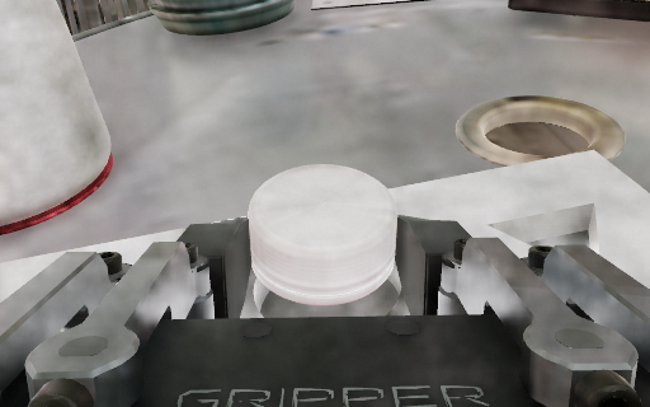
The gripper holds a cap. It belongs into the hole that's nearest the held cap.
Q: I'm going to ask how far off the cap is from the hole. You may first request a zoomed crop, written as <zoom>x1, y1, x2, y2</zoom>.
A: <zoom>130, 80, 440, 390</zoom>
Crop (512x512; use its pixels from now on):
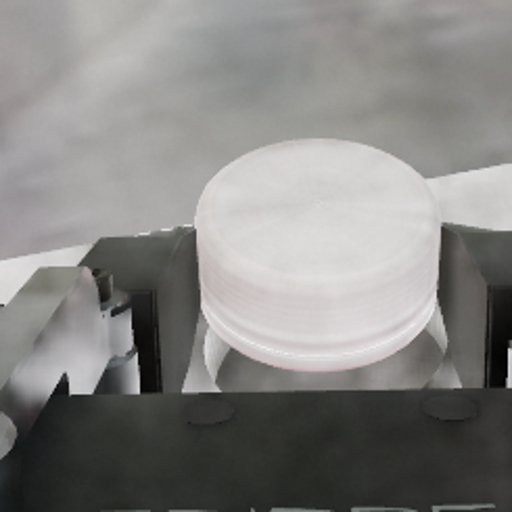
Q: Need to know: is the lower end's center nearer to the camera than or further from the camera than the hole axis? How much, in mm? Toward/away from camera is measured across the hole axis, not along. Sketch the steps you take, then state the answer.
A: Lower end at (318, 283), hole at (325, 332)
Gap along the axis ≈ 6.5 mm
Pushed straight in, it lands at (321, 310)
Its miss has a component of 21.9 px further from the camera
Scale that way ≈ 3.72 px/mm
Offset = 21.9 / 3.72 = 5.9 mm
Final answer: Further, 5.9 mm
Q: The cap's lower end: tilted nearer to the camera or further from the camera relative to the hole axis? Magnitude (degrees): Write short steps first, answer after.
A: If it were straight, the cap would be seen about 50° from end-on
It's seen about 47° from end-on
Its tail end leans 50 - 47 = 3° nearer to the camera, so its lower end points further from the camera
Final answer: Further, 3°
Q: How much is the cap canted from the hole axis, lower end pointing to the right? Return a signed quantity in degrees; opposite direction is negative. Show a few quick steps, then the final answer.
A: Lower end at (318, 283)
10 mm back along its center line: (318, 241)
If it were straight, that would be at (312, 239)
The difference has a component of 5.2 px to the right
At about 5.76 px/mm, that's 5.2 / 5.76 = 0.9 mm
Its tail end leans asin(0.9 / 10) = 5° that way, so its lower end points to the left
Final answer: -5
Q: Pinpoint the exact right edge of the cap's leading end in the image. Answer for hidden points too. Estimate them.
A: (434, 277)
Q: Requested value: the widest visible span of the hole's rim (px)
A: 245 px
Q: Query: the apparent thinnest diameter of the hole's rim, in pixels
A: 168 px
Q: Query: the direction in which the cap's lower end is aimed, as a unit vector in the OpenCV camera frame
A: [0.00, 0.78, 0.62]
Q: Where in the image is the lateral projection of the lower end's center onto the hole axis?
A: (322, 304)
